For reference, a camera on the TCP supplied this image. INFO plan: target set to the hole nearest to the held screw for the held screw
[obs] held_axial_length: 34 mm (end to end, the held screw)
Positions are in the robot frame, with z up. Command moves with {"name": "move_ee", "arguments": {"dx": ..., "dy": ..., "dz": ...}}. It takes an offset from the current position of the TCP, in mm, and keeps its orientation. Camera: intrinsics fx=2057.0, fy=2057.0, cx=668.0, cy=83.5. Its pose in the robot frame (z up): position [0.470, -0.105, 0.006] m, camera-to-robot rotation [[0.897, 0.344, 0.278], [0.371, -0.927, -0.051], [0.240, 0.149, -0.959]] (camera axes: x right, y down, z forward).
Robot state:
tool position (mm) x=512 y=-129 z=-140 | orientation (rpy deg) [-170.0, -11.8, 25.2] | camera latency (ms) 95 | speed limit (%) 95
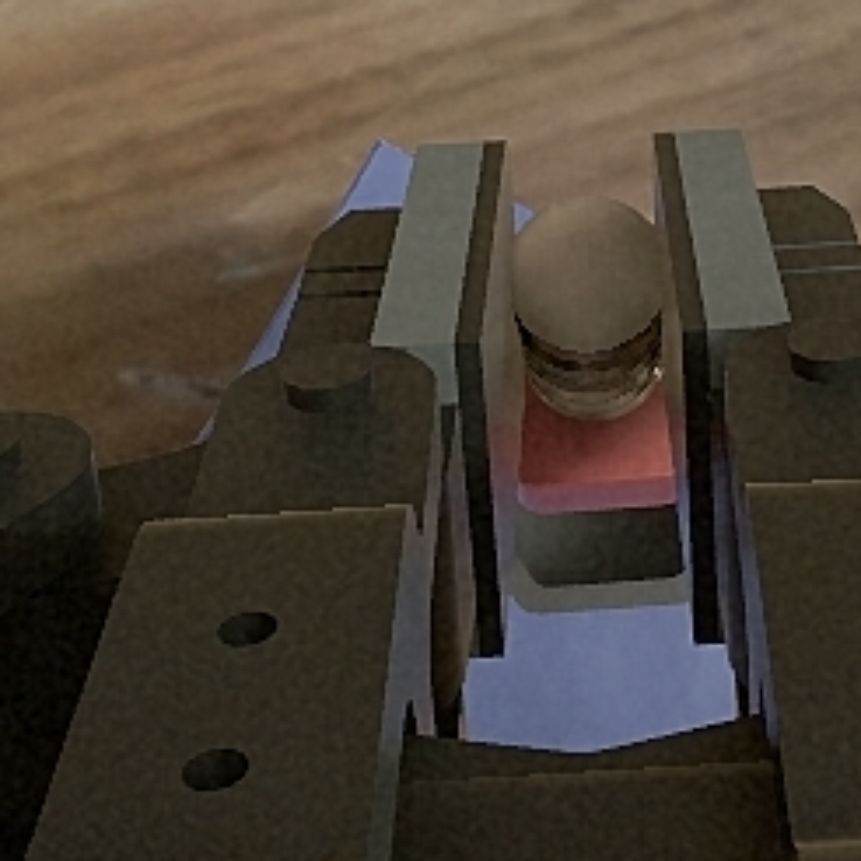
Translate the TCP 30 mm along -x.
{"name": "move_ee", "arguments": {"dx": -30, "dy": 0, "dz": 0}}
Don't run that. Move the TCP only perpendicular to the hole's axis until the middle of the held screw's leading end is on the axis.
{"name": "move_ee", "arguments": {"dx": 0, "dy": -2, "dz": 1}}
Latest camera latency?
95 ms
